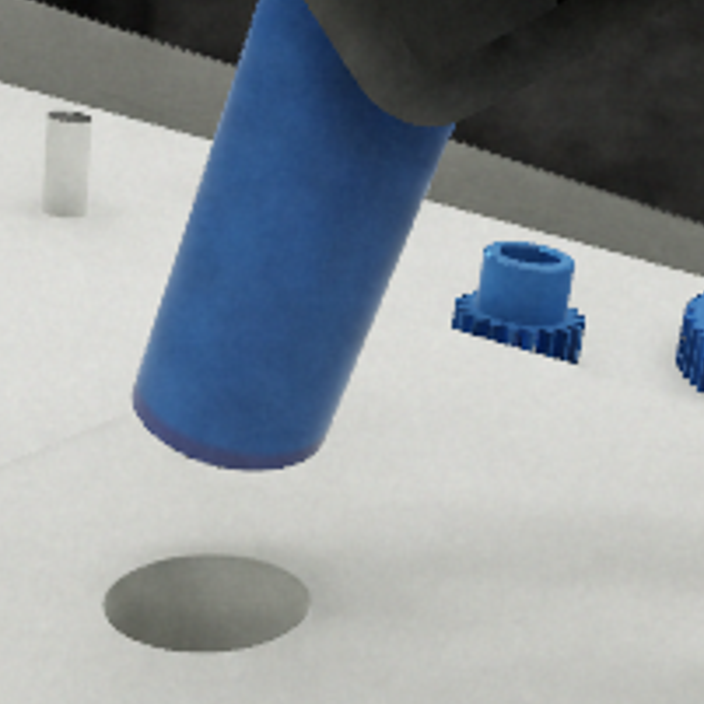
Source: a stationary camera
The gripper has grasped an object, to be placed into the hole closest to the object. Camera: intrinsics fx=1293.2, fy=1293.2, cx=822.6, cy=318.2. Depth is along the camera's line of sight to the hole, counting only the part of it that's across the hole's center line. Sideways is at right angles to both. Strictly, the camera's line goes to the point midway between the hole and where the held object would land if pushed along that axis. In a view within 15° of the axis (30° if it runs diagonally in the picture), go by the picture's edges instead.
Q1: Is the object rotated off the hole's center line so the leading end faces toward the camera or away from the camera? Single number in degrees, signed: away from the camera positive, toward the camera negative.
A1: 13
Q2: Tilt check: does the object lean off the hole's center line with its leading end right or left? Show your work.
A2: Leading end at (231, 414)
30 mm back along its center line: (341, 118)
If it were straight, that would be at (264, 73)
The difference has a component of 78.8 px right
At about 13.67 px/mm, that's 78.8 / 13.67 = 5.8 mm
Its upper end leans asin(5.8 / 30) = 11° that way, so its leading end points left
Answer: left
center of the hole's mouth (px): (210, 599)
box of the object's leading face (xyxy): [129, 358, 325, 475]
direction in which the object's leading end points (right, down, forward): [-0.46, 0.80, 0.38]
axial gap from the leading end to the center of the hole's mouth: 18.2 mm
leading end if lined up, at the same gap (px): (227, 415)
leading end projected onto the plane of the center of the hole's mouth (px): (213, 598)
